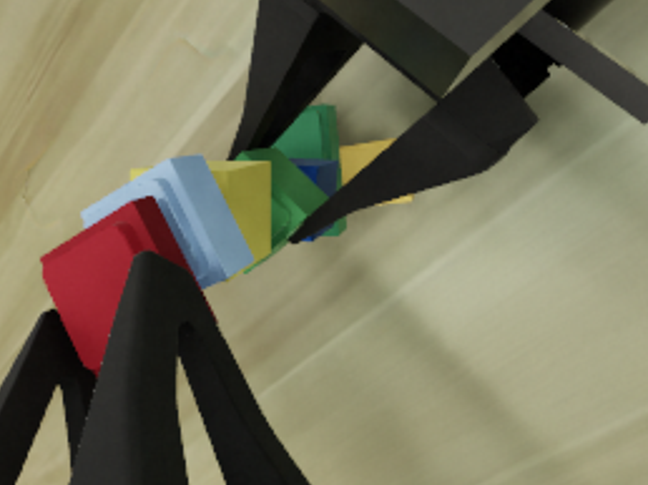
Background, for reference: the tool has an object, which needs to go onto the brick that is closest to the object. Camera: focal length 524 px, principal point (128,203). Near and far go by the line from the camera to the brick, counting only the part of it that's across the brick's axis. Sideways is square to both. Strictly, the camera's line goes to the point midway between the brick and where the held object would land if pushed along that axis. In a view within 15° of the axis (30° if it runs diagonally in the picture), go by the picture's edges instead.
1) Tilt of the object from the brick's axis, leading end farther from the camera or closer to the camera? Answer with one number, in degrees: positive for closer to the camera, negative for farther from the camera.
0
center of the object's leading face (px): (135,282)
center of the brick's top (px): (137,247)
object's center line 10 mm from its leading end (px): (111,294)
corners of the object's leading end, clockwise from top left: (63,249), (154,193), (220,322), (118,363)
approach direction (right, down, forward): [0.55, -0.13, 0.82]
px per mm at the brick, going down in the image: 4.1
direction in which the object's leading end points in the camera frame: [0.54, -0.14, 0.83]
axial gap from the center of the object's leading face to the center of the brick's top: 4 mm
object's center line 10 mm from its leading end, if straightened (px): (111,294)
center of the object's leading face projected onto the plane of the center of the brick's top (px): (144,278)
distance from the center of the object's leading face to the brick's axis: 8 mm
